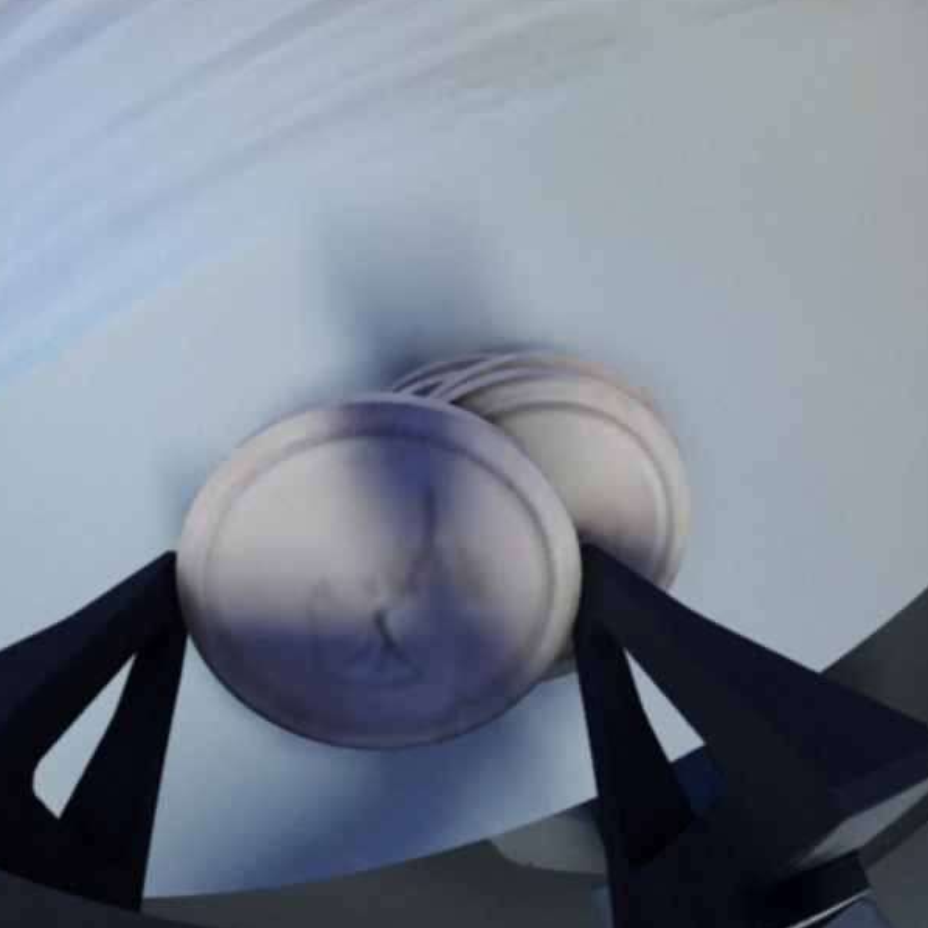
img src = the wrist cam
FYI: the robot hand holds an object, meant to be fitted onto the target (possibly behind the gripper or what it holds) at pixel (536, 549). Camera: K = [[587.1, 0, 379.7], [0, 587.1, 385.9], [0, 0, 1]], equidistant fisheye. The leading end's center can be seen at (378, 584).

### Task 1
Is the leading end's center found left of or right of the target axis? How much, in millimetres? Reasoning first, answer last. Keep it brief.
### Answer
Leading end at (378, 584), target at (536, 549)
Gap along the axis ≈ 10.8 mm
Pushed straight on, it lands at (378, 560)
Its miss has a component of 155.8 px left
Scale that way ≈ 4.59 px/mm
Offset = 155.8 / 4.59 = 33.9 mm
Answer: 33.9 mm left
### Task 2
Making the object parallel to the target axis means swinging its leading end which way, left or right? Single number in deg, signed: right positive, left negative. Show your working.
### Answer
Leading end at (378, 584)
10 mm back along its center line: (377, 610)
If it were straight, that would be at (378, 610)
The difference has a component of 0.6 px left
At about 5.33 px/mm, that's 0.6 / 5.33 = 0.1 mm
Its tail end leans asin(0.1 / 10) = 1° that way, so its leading end points right
Answer: -1
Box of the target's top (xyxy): [356, 372, 691, 687]
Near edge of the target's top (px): (495, 379)
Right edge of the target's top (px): (692, 493)
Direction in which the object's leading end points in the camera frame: [0.01, -0.17, 0.99]
